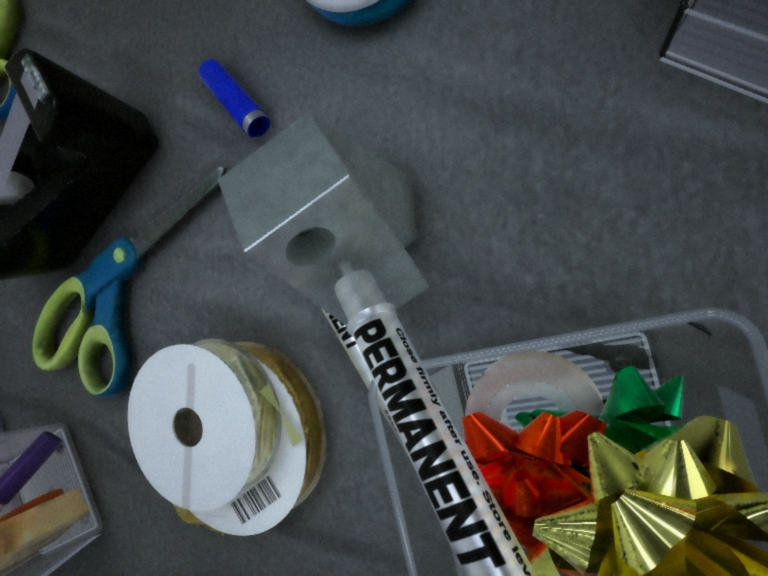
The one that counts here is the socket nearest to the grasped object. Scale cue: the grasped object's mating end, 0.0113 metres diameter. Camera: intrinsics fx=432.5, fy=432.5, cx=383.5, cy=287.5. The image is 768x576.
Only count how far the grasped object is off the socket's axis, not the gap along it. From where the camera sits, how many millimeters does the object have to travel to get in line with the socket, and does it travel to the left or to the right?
6.0 mm, to the left
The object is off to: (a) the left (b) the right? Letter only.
b
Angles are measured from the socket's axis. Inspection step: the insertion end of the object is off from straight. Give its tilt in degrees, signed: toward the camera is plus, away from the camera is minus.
4°
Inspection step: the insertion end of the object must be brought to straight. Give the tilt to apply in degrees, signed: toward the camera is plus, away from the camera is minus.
-4°
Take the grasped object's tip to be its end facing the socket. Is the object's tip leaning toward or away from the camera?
It's leaning toward the camera.
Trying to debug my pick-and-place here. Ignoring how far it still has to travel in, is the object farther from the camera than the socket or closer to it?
Farther
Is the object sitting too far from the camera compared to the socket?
Yes
